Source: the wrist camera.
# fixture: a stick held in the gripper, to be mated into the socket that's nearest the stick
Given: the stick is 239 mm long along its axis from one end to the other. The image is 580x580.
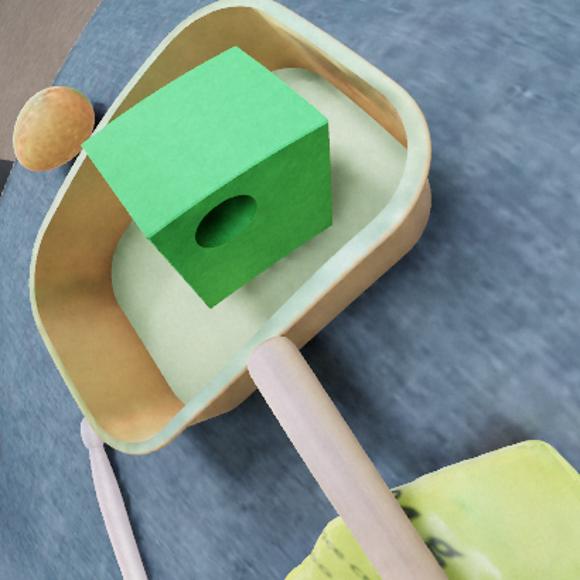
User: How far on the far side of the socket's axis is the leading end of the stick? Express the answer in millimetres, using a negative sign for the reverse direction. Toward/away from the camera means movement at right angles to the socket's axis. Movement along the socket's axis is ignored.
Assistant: 9.4
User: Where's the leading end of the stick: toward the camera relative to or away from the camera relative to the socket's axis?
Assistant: Away
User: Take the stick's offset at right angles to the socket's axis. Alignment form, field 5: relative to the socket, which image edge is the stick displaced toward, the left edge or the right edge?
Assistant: Left edge
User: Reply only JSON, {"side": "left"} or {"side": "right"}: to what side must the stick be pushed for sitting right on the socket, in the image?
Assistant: {"side": "right"}
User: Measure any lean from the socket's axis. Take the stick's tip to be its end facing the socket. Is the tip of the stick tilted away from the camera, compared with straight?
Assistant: Yes
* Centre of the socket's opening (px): [226, 222]
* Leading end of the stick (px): [263, 347]
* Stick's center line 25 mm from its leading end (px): [313, 419]
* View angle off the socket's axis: 58°
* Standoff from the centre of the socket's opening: 34.4 mm
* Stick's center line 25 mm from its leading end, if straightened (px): [316, 418]
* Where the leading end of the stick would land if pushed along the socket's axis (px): [200, 261]
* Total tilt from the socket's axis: 4°
